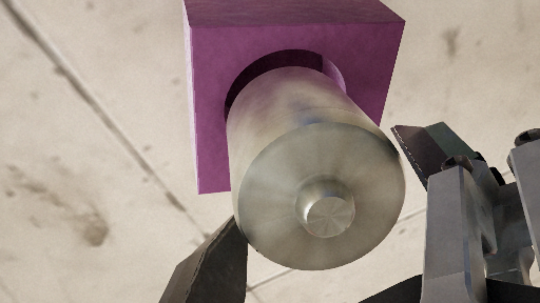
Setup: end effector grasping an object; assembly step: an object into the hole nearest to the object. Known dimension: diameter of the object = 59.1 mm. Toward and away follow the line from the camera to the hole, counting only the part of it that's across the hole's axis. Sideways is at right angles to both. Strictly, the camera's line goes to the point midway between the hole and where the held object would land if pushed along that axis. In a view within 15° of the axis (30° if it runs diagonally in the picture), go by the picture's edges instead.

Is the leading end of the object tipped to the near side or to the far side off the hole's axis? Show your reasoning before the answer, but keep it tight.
Leading end at [290, 129]
50 mm back along its center line: [311, 177]
If it were straight, that would be at [324, 202]
The difference has a component of 24.5 px to the near side
At about 1.9 px/mm, that's 24.5 / 1.9 = 12.9 mm
Its back end leans asin(12.9 / 50) = 15° that way, so its leading end points to the far side
Final answer: far side
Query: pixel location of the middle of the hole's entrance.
[286, 108]
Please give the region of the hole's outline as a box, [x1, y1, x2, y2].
[224, 49, 345, 158]
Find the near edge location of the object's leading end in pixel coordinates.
[263, 72]
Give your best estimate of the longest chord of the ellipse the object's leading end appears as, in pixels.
128
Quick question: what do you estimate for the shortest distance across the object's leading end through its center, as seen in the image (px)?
118
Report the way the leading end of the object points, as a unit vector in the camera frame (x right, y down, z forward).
[-0.11, -0.40, 0.91]
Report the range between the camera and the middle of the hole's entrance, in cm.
21.8 cm
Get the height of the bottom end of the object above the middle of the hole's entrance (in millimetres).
17.5
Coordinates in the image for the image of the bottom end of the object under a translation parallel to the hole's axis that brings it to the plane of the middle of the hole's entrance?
[281, 109]
